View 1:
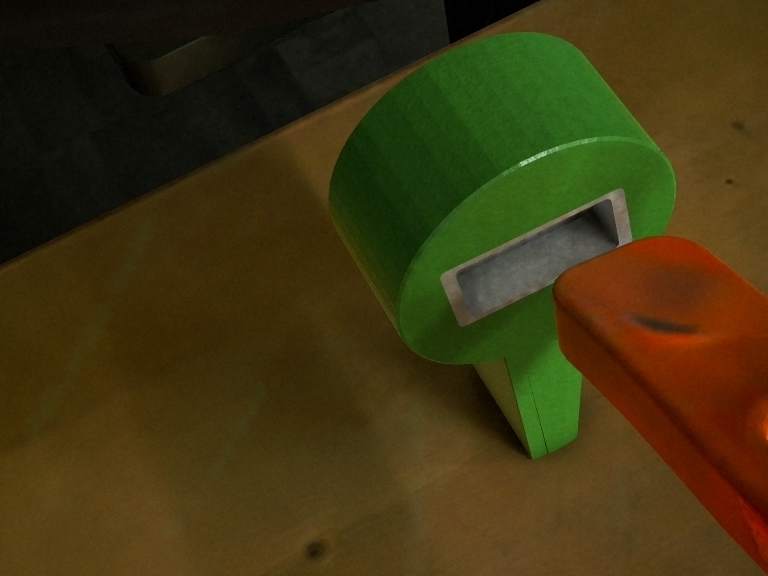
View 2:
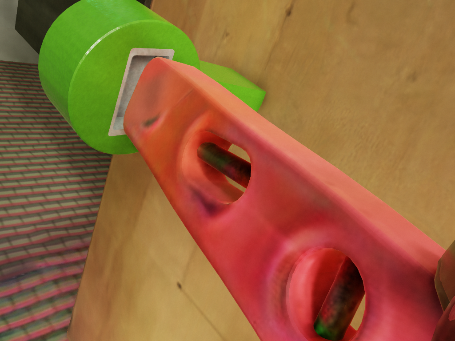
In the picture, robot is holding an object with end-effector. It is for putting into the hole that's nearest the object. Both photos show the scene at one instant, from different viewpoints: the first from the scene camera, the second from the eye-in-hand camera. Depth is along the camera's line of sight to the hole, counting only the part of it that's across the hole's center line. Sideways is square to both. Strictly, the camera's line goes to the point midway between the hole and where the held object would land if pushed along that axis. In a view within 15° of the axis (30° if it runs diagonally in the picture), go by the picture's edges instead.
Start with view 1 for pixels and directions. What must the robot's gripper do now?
Tilt the object's back end 8 degrees to the left and 11 degrees away from the viewer, pivoting on its leading end. Turn it 10 degrees anticlockwise, as seen from its back end. Move the object 0.98 cm to the left and 0.35 cm away from the viewer. Then push it straight in.

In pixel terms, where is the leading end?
(607, 278)

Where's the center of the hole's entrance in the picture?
(539, 258)

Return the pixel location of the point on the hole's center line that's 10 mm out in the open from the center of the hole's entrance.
(561, 290)

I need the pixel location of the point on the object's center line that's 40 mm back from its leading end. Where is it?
(720, 384)

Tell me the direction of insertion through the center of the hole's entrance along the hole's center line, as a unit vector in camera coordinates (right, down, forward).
[-0.43, -0.71, 0.55]

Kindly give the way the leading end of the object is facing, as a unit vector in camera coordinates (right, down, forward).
[-0.46, -0.54, 0.71]

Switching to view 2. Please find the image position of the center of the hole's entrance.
(141, 93)

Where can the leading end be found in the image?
(152, 92)

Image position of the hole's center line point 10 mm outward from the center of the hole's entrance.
(151, 102)

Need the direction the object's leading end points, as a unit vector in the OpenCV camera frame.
[-0.47, -0.49, 0.73]

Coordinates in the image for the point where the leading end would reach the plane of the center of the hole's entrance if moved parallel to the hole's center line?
(134, 76)

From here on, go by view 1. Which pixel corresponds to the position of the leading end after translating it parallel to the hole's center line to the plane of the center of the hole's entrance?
(570, 227)

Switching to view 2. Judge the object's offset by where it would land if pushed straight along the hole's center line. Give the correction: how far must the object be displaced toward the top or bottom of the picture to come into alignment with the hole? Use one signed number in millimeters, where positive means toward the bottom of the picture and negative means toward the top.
+3.9 mm

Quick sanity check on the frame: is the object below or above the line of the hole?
Above
